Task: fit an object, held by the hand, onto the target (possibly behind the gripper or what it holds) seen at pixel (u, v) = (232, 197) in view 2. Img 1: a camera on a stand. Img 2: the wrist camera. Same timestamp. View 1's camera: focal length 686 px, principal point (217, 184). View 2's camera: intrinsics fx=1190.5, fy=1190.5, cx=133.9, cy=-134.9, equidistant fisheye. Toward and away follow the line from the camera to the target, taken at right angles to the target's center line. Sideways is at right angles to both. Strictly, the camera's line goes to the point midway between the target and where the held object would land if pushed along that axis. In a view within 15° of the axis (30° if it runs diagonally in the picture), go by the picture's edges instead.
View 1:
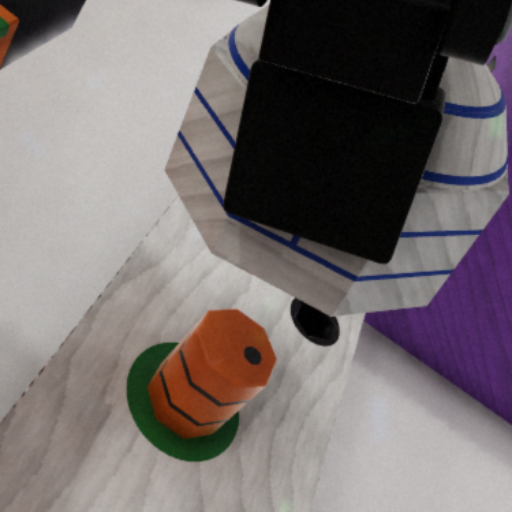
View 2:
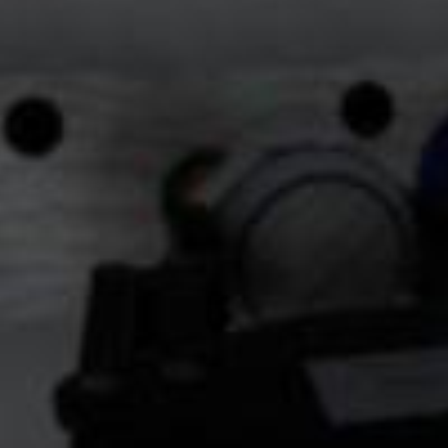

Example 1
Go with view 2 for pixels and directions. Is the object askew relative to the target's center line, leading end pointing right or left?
Right
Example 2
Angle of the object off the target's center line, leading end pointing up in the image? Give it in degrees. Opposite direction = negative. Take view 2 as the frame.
+11
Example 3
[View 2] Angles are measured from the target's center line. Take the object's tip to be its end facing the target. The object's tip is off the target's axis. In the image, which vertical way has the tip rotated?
Up
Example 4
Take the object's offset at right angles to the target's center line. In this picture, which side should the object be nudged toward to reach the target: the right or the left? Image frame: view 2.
It should be nudged toward the left.
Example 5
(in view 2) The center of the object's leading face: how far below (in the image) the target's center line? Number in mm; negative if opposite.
+7.3
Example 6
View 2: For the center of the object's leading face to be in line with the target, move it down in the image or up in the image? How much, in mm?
Up, 7.3 mm
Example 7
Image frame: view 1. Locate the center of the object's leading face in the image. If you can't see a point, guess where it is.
(304, 209)
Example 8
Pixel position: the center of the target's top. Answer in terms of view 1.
(239, 344)
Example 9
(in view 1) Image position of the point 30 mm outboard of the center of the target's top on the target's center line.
(339, 242)
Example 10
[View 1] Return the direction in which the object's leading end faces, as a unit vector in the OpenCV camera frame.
[-0.34, 0.78, 0.53]
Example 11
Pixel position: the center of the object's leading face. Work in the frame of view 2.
(291, 231)
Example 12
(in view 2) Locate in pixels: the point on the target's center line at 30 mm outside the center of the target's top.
(269, 193)
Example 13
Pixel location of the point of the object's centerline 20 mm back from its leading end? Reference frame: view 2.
(315, 253)
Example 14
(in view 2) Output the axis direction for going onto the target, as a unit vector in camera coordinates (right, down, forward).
[-0.16, 0.29, 0.94]
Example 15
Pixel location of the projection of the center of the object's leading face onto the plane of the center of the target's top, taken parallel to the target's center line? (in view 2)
(247, 231)
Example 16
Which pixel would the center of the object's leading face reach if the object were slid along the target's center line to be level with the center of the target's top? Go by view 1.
(197, 330)
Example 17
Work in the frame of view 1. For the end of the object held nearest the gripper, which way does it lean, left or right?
left
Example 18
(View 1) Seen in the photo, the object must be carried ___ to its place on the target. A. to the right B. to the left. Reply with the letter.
A
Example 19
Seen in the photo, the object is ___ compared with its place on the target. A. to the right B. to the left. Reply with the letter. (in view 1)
B
